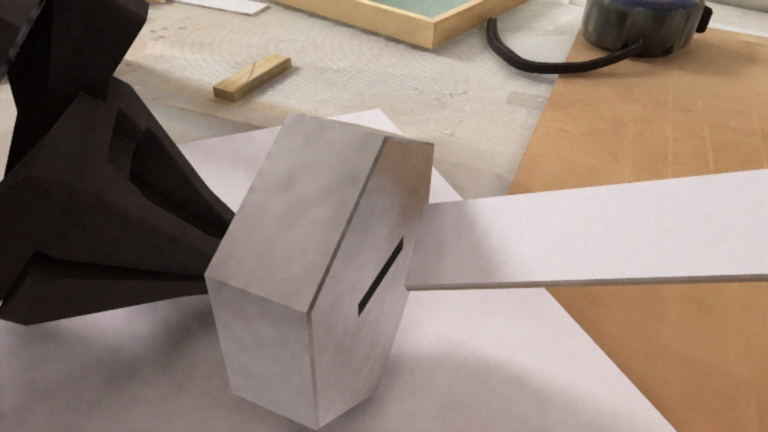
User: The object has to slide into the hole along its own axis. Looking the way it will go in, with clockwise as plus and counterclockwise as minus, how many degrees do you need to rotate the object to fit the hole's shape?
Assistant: +15°
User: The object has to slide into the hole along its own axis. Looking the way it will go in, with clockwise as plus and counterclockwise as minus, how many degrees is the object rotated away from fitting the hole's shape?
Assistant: -15°
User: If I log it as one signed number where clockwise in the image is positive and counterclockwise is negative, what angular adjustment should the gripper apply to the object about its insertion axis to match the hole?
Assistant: 15°
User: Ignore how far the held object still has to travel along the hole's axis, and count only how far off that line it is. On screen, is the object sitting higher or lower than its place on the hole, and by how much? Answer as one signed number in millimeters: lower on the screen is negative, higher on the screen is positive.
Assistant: +8.8 mm
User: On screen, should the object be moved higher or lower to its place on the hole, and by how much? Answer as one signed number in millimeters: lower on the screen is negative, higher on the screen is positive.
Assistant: -8.8 mm
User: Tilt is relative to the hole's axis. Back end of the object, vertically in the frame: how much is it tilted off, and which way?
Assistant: 19°, up
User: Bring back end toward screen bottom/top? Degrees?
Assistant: Toward screen bottom, 19°
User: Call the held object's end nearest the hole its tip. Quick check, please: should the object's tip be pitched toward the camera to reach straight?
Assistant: Yes
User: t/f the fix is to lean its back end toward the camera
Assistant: false
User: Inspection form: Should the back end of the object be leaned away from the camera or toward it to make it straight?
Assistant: The back end should be leaned 12° away from the camera.
